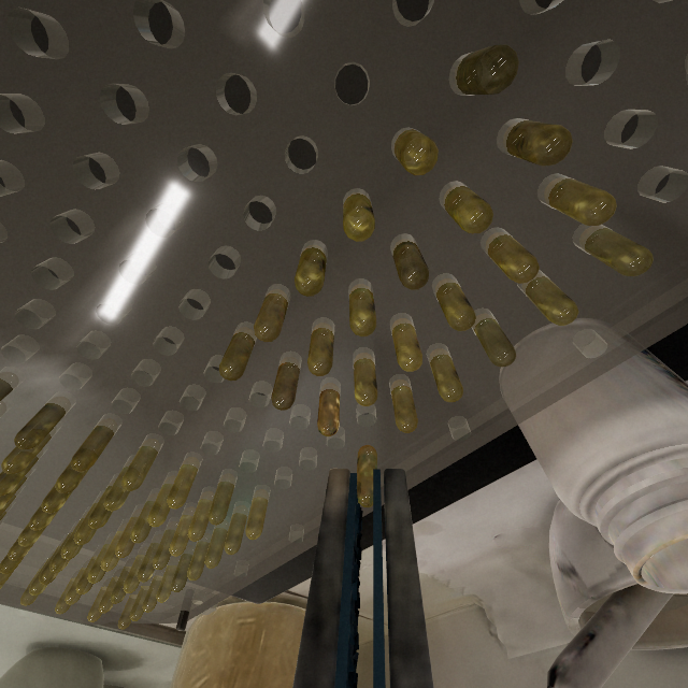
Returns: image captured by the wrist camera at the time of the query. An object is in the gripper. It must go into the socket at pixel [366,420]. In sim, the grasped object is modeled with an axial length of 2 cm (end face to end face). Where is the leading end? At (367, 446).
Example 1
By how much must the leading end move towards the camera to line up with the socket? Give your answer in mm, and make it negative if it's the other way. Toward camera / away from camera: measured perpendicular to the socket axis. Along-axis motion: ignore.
5.4
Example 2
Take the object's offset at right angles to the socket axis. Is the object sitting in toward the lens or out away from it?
out
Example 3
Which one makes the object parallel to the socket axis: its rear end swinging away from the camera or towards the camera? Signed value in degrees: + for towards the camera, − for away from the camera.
1
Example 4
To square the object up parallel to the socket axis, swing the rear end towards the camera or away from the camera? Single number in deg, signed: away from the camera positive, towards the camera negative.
-1
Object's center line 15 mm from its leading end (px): (367, 490)
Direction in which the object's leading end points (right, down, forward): [0.06, -0.59, 0.80]
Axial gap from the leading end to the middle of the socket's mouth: 6.2 mm
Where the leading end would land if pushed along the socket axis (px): (366, 431)
